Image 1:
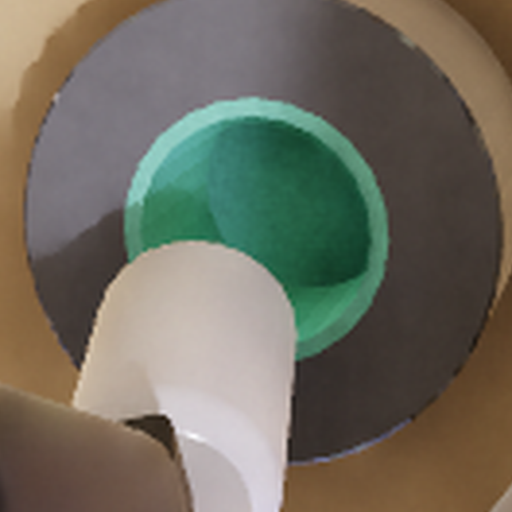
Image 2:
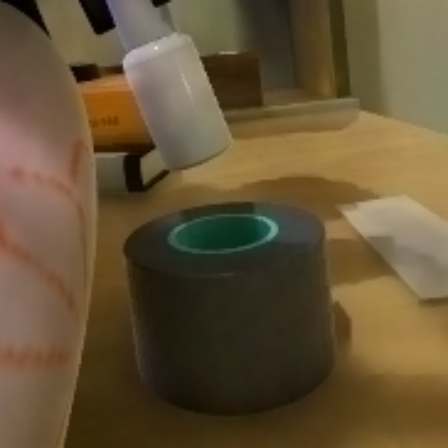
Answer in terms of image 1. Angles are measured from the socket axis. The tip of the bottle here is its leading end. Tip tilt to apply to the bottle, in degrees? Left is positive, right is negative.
-9.7°

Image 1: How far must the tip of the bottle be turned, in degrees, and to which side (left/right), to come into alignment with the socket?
9.7 degrees, right

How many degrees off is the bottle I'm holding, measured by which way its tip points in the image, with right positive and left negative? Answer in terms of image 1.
-9.7°

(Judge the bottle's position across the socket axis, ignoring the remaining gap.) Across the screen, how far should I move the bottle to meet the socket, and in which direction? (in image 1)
1.0 mm to the right

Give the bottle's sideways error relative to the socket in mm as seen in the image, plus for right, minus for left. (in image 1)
-1.0 mm

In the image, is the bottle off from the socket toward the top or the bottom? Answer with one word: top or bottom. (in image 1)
bottom

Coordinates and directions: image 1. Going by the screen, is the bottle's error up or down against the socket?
The error is down on the screen.

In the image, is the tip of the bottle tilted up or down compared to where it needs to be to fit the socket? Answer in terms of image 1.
up
